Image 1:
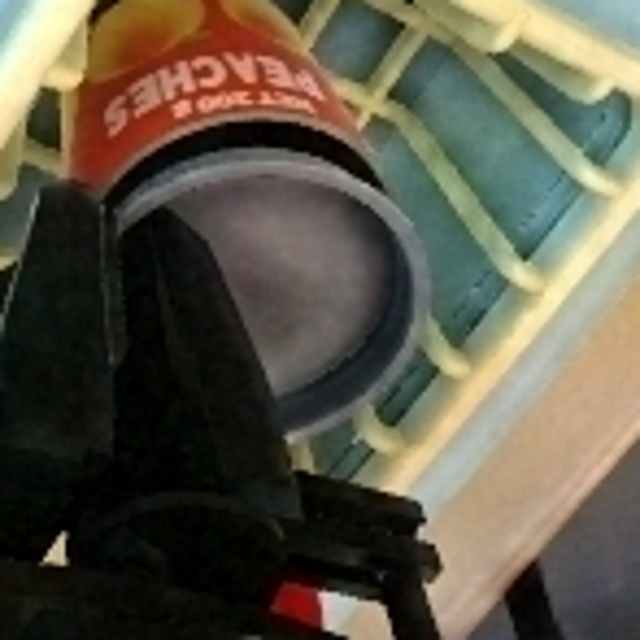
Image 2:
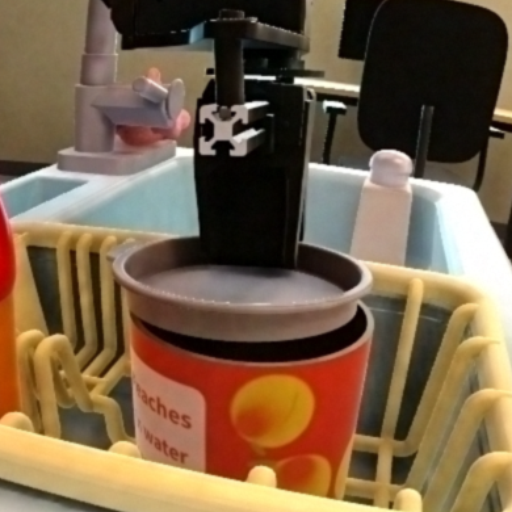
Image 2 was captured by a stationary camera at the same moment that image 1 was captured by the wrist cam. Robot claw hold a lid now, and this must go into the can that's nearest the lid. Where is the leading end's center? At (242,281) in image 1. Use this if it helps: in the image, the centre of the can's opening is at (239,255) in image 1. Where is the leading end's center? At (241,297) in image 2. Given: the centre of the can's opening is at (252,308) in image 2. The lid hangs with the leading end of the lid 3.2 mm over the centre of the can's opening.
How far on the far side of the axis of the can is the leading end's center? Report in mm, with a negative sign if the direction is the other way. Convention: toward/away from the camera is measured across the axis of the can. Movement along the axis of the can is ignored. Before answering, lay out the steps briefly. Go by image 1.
Image 1: leading end at (242,281), can at (239,255)
Image 2: leading end at (241,297), can at (252,308)
Let g be the gap along the axis, d the offset away from image 1's camera, and s the offset to the right in image 1
s ≈ -0.9 mm
In image 1 it looks 4.3 mm out along the axis: 0.7 g + 0.72 d = 4.3
In image 2 it looks 2.6 mm out along the axis: 0.92 g - 0.22 d - 0.33 s = 2.6
Solving: g = 3.2 mm, d = 2.9 mm
Final answer: 2.9
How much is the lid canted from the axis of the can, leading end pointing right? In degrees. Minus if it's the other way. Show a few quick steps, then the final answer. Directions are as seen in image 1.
Leading end at (242,281)
10 mm back along its center line: (251,323)
If it were straight, that would be at (255,323)
The difference has a component of 3.7 px left
At about 5.72 px/mm, that's 3.7 / 5.72 = 0.6 mm
Its tail end leans asin(0.6 / 10) = 3° that way, so its leading end points right
Final answer: 3
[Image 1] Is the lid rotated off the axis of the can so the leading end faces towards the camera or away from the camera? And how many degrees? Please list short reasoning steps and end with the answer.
Leading end at (242,281)
10 mm back along its center line: (251,323)
If it were straight, that would be at (255,323)
The difference has a component of 0.9 px towards the camera
At about 4.27 px/mm, that's 0.9 / 4.27 = 0.2 mm
Its tail end leans asin(0.2 / 10) = 1° that way, so its leading end points away from the camera
Final answer: Away, 1 deg
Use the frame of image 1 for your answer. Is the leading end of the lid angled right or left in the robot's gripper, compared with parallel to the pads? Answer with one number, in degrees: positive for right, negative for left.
2
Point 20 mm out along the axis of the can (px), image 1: (267,341)
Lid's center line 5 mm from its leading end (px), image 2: (242,278)
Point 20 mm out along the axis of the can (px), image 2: (258,233)
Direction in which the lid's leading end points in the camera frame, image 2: [-0.12, 0.93, 0.36]
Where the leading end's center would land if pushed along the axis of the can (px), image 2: (240,308)
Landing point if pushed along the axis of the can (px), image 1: (238,268)
